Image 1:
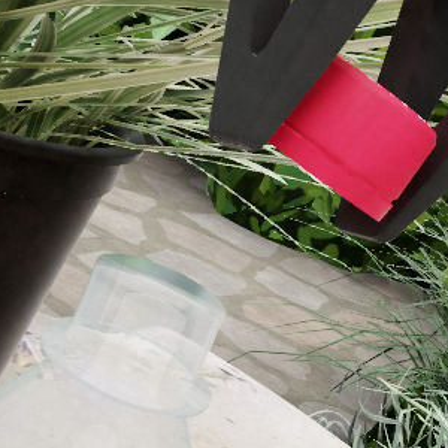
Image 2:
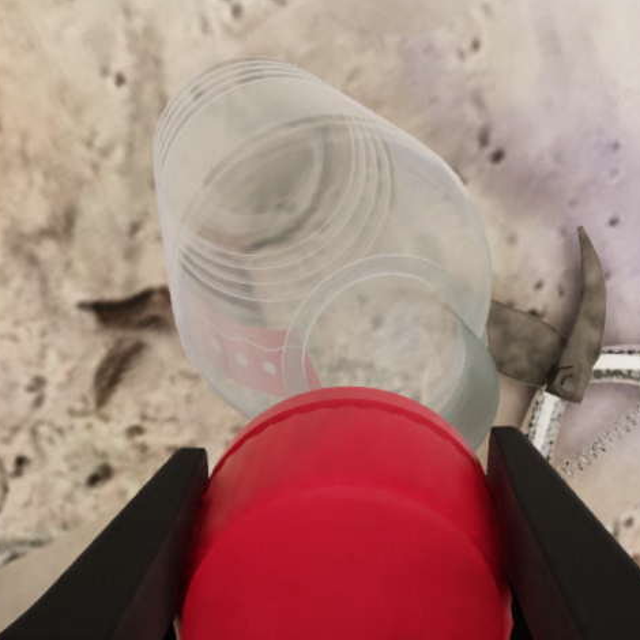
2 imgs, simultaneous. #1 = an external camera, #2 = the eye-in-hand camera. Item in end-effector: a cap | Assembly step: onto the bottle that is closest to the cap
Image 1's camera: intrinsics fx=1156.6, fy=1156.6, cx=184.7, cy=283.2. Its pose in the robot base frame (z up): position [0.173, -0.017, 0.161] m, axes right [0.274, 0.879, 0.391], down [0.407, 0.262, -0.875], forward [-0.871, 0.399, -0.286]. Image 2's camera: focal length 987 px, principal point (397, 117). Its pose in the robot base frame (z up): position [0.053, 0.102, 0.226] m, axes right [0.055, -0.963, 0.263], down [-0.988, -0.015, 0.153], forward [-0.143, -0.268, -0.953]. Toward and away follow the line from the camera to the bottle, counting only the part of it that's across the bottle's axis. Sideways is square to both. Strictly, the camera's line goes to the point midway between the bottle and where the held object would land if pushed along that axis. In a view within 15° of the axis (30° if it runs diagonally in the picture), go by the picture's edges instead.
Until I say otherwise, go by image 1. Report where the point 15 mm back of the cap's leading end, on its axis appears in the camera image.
(357, 97)
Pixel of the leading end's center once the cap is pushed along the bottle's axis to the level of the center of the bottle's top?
(240, 309)
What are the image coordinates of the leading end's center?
(306, 168)
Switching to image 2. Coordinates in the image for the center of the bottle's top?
(416, 402)
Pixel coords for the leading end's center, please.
(348, 522)
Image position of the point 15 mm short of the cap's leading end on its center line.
(344, 614)
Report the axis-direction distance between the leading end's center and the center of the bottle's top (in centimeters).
2.9 cm
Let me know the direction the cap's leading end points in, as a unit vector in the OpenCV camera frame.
[-0.02, -0.17, 0.98]
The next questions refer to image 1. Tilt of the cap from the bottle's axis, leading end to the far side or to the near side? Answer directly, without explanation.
Near side
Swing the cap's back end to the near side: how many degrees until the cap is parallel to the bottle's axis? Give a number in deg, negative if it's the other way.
8
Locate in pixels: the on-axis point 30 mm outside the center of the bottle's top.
(229, 132)
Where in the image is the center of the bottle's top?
(161, 286)
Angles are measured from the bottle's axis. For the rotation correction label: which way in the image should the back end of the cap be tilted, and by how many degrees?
Left, 12°
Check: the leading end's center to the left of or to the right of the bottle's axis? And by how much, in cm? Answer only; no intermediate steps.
Right, 1.5 cm
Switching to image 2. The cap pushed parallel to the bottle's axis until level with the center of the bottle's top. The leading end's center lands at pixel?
(303, 408)
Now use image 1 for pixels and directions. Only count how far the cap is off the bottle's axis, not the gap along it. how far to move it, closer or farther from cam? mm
closer, 7 mm
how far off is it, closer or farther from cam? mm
farther, 7 mm
